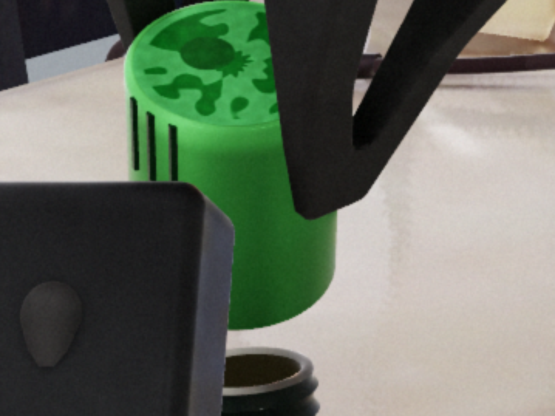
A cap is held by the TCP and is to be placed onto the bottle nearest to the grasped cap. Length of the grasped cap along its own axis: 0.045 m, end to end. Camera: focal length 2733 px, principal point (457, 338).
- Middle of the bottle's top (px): (244, 367)
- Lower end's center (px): (233, 262)
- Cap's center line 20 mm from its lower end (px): (233, 177)
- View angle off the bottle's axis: 72°
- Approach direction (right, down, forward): [0.05, 0.95, 0.31]
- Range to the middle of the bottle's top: 49.9 cm
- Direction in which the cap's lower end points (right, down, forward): [-0.05, 0.73, 0.69]
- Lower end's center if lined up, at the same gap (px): (236, 261)
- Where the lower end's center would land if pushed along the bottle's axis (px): (242, 368)
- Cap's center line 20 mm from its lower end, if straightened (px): (225, 154)
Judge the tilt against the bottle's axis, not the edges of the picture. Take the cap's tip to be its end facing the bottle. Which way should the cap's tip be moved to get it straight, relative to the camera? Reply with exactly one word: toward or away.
toward
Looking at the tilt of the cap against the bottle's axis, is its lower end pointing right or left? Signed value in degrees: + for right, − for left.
-3
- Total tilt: 26°
